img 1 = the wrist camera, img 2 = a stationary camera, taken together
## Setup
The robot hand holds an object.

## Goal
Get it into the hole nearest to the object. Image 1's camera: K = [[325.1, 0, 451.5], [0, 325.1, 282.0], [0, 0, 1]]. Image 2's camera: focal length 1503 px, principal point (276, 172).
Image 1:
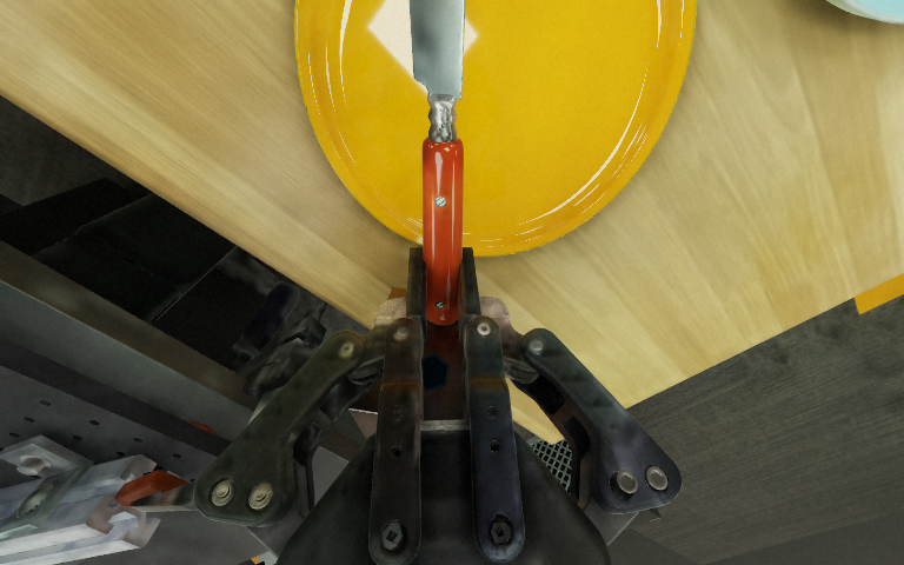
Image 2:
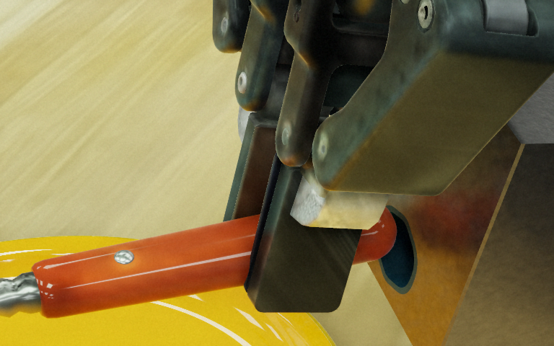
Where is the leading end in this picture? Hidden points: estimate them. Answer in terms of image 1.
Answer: (442, 321)
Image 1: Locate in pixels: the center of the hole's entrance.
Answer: (442, 312)
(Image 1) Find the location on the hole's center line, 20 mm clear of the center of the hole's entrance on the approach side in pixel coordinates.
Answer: (442, 287)
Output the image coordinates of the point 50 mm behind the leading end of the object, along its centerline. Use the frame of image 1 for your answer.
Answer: (442, 234)
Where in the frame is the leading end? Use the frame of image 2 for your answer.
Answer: (392, 222)
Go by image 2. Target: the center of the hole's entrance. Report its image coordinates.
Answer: (395, 249)
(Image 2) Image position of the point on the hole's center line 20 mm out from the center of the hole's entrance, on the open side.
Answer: (320, 253)
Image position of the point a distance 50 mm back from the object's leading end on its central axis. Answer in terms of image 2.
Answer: (194, 261)
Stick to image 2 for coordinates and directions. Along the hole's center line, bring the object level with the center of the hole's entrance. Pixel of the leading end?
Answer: (402, 222)
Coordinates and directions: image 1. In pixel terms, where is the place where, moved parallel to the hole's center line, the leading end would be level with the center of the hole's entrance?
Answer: (442, 324)
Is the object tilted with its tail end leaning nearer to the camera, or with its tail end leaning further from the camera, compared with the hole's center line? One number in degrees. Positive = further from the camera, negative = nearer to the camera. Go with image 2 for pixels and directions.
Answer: 6
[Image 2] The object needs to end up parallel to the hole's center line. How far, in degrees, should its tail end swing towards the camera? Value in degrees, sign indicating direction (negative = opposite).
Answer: 6
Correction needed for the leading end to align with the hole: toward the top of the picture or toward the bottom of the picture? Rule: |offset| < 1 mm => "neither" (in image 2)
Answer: Down
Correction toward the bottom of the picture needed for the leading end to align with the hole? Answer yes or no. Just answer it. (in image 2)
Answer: Yes
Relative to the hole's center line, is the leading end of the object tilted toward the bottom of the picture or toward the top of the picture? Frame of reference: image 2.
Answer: Up
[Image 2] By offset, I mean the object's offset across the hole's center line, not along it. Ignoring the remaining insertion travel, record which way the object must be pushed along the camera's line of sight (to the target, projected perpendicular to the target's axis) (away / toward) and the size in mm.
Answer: Away, 4.2 mm
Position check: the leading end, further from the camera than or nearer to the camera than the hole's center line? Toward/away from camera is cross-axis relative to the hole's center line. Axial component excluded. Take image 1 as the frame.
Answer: Nearer
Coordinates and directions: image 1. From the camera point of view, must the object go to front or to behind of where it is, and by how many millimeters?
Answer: To behind, 7.7 mm
